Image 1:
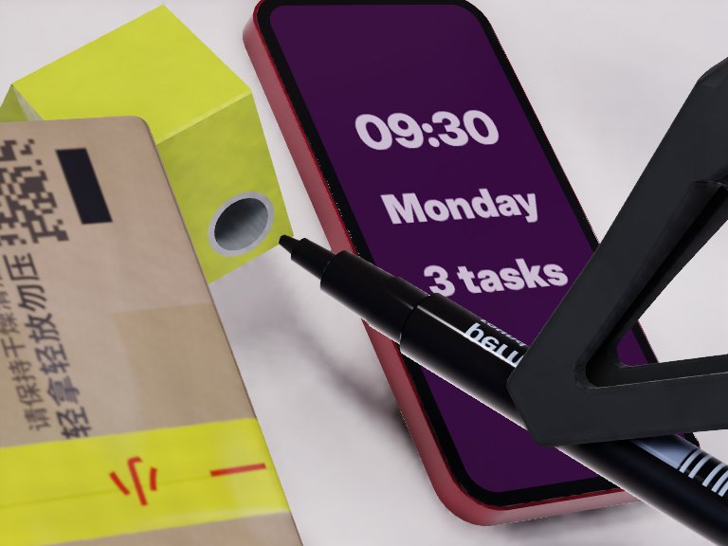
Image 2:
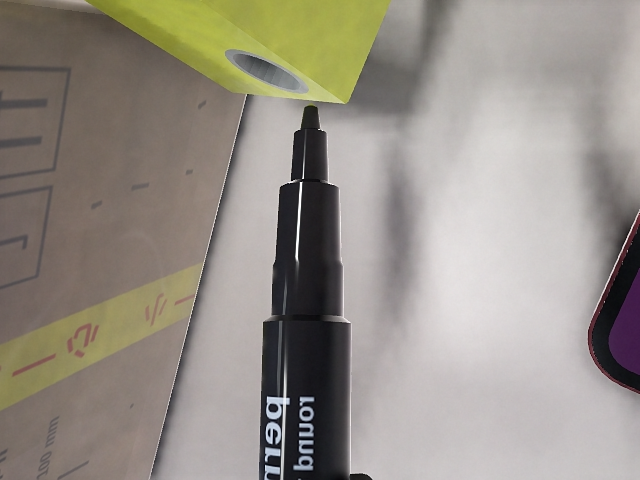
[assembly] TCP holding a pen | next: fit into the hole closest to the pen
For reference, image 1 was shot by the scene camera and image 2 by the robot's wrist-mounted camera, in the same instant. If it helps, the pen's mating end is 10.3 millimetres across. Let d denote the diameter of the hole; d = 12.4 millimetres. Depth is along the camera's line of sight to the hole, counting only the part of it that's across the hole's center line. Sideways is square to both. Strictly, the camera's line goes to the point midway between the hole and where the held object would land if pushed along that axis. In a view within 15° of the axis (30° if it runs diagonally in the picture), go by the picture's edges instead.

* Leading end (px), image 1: (278,237)
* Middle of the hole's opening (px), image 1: (241,224)
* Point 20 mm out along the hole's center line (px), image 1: (289,275)
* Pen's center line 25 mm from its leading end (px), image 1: (374,295)
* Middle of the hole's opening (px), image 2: (266,72)
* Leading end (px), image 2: (311,102)
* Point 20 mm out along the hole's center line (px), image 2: (220,180)
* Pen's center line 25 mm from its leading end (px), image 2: (308,248)
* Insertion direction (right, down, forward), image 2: [0.38, -0.92, 0.07]
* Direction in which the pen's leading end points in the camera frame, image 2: [0.01, -0.99, 0.17]
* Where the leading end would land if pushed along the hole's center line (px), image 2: (315,92)
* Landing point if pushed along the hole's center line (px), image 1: (273,232)
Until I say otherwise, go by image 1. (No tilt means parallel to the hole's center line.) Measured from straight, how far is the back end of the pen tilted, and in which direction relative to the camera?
17.9°, away from the camera
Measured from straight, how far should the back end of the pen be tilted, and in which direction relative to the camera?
17.9°, toward the camera
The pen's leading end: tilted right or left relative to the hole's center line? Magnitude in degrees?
Left, 13.7 deg
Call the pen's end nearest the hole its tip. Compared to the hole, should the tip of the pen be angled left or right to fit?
Right.
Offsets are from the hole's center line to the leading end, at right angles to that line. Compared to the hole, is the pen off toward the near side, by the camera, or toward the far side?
Toward the far side, 8 mm.
